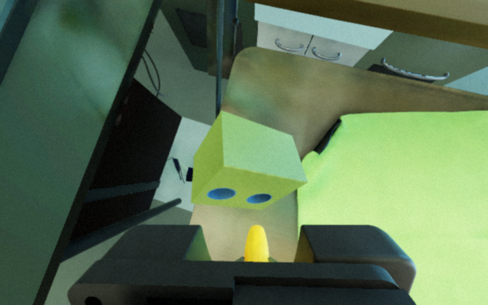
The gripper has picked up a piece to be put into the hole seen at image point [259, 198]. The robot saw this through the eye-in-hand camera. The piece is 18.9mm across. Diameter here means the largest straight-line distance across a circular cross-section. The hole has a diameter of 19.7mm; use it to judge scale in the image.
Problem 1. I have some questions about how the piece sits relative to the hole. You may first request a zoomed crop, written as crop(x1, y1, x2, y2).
crop(200, 170, 320, 290)
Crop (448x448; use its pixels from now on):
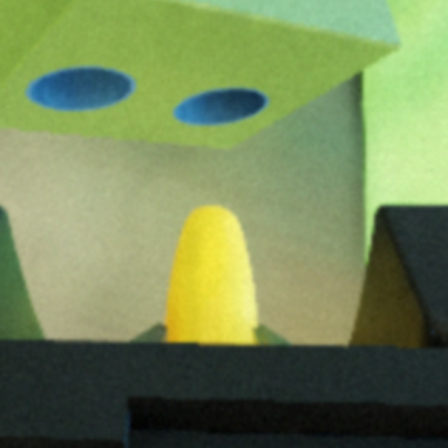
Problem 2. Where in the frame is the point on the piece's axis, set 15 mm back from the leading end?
(211, 282)
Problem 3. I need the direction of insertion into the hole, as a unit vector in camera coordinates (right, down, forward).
[-0.11, -0.81, 0.58]
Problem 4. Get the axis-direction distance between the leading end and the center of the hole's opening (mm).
17.3
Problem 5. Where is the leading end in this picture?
(212, 205)
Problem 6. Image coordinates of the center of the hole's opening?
(221, 107)
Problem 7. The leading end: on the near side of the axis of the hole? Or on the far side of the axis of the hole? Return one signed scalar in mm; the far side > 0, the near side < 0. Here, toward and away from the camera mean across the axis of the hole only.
11.2
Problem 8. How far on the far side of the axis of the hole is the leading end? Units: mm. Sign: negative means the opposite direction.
11.2
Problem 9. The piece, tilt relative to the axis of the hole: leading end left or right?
Right
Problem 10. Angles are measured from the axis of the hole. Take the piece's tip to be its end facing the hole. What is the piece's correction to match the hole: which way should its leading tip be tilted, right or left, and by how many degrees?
Left, 9 degrees
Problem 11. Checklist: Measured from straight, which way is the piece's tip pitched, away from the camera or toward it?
The tip is pitched 14° toward the camera.
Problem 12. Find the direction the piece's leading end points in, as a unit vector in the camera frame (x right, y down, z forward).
[0.04, -0.93, 0.36]
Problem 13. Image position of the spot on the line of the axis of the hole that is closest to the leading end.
(233, 188)
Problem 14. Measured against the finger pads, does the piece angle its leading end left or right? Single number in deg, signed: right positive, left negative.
2
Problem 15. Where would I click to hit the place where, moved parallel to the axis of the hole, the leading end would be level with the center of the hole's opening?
(201, 128)
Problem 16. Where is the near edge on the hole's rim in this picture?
(219, 90)
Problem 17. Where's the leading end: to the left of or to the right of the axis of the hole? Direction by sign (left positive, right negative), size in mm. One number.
5.1
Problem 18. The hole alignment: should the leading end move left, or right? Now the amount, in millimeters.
5.1 mm right
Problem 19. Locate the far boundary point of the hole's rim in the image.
(222, 123)
